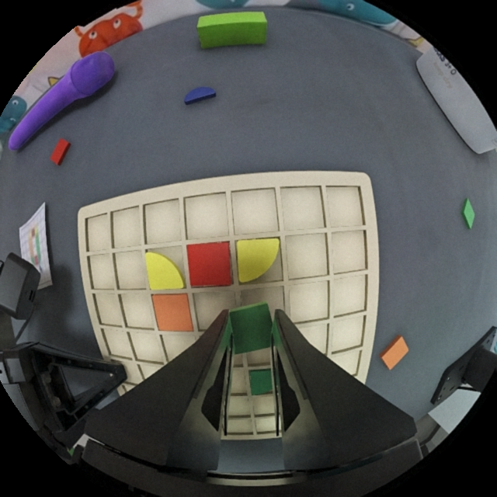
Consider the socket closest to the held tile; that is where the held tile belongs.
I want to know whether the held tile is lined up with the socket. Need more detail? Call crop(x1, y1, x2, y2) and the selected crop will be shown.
crop(160, 230, 300, 370)
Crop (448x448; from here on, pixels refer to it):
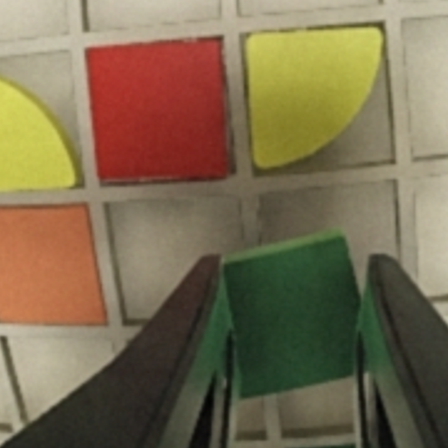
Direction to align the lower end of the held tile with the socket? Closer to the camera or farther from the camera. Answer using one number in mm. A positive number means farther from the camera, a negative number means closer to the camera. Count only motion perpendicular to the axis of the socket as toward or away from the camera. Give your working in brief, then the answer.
Leading end at (286, 312), socket at (331, 253)
Gap along the axis ≈ 16.3 mm
Pushed straight in, it lands at (287, 276)
Its miss has a component of 19.0 px farther from the camera
Scale that way ≈ 4.8 px/mm
Offset = 19.0 / 4.8 = 4.0 mm
Answer: -4.0
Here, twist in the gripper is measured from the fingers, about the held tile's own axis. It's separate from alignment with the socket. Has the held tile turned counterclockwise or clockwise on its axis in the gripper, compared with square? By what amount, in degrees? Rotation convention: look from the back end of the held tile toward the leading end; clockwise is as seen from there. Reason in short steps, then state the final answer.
Across its leading end, its midline runs from (214, 327) to (360, 294)
Square in the fingers, that would run from (211, 311) to (361, 310)
So it's rolled about 14° counterclockwise
Answer: 14° counterclockwise
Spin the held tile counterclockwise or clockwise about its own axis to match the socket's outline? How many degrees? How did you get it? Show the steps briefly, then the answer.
Across its leading end, its midline runs from (214, 327) to (360, 294)
Matched to the socket, that would run from (212, 316) to (361, 305)
So it's rolled about 9° counterclockwise
Answer: 9° clockwise
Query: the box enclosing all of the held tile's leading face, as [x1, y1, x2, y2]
[193, 225, 375, 387]
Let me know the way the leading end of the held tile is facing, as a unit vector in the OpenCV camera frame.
[0.02, -0.02, 1.00]
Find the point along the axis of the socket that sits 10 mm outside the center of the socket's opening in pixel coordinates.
(335, 272)
